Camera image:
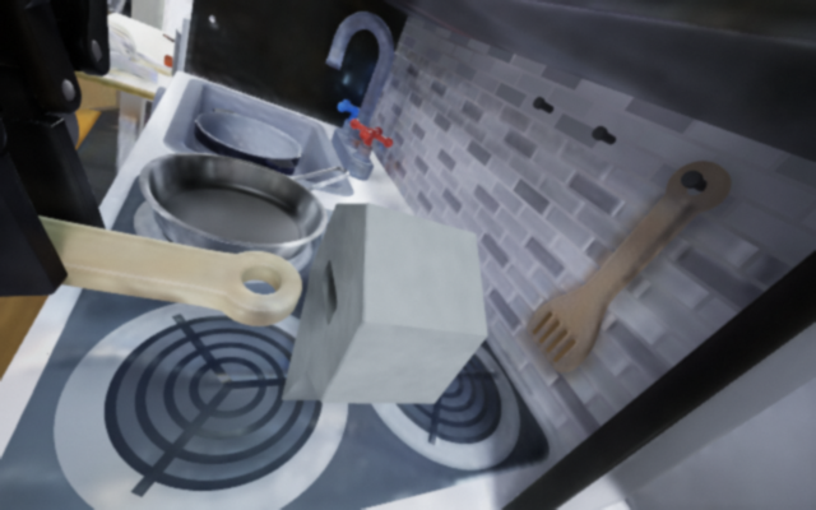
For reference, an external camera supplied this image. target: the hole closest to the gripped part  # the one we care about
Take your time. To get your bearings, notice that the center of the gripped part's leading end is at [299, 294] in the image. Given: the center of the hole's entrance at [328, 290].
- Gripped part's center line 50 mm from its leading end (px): [136, 267]
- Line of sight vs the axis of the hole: 74°
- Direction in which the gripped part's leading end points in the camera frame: [0.89, 0.22, 0.40]
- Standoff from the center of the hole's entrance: 12 mm
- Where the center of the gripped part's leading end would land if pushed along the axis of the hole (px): [330, 298]
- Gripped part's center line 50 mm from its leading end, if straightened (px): [133, 270]

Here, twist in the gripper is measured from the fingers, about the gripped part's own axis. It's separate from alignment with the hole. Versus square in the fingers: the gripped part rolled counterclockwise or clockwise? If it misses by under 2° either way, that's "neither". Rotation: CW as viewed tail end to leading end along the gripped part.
Clockwise

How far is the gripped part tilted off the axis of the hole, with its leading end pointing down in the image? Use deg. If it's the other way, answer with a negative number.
1

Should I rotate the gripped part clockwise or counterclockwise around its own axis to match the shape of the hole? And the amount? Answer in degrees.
Counterclockwise, 9°

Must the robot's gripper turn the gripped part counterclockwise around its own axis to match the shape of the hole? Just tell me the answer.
Yes

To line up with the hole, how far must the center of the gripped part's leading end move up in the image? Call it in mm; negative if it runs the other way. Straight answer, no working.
3

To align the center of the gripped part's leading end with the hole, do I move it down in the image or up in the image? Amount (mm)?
Up, 3 mm

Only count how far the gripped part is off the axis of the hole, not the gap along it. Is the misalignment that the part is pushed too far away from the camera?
No

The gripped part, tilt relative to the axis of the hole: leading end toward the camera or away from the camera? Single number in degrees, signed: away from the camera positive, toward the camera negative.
-4

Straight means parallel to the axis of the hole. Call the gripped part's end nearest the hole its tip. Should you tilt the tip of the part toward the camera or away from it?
away
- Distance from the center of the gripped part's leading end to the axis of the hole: 5 mm
